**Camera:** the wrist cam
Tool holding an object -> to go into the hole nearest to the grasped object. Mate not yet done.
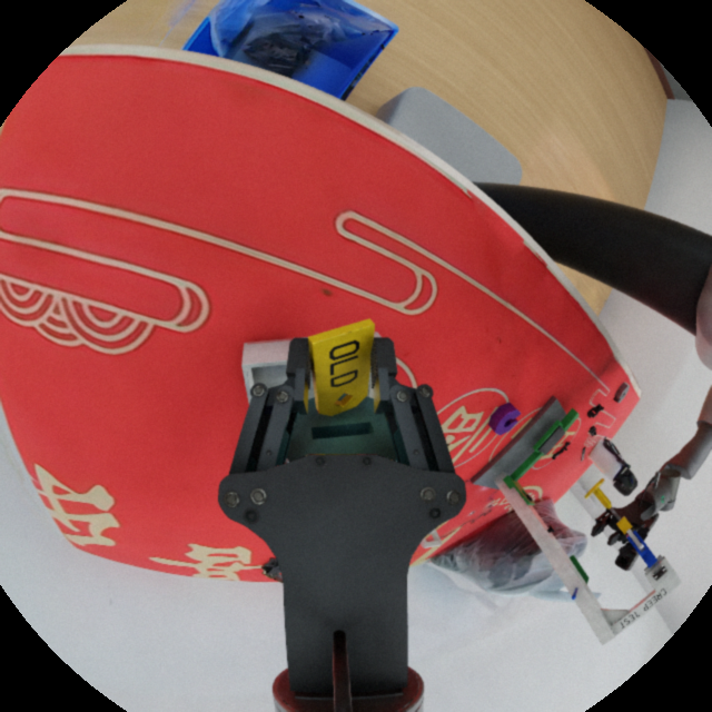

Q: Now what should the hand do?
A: Tilt the object's tail end 14° away from the camera, pivoting on its leading end. Roll it 17° clockwise, as seen from its tail end. Shift the object 13.9 mm towards the camera. Then guide it straight in.
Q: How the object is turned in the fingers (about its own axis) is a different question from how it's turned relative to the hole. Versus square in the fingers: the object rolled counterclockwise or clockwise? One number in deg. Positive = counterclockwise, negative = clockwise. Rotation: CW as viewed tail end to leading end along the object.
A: 25
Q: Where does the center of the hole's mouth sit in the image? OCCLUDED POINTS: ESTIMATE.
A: (342, 430)
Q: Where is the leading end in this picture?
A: (342, 408)
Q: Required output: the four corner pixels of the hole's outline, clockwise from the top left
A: (311, 427), (370, 421), (374, 433), (312, 439)
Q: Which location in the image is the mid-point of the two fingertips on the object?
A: (341, 345)
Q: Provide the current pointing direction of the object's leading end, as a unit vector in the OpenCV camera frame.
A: [-0.04, 0.70, 0.71]
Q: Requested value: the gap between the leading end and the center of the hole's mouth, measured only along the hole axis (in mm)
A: 4.3
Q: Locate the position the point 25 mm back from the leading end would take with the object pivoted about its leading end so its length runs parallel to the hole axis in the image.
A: (342, 372)
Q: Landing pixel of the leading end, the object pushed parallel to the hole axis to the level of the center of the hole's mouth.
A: (342, 413)
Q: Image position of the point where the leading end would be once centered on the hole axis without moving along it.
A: (342, 425)
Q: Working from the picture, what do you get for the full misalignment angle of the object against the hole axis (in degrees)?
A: 14
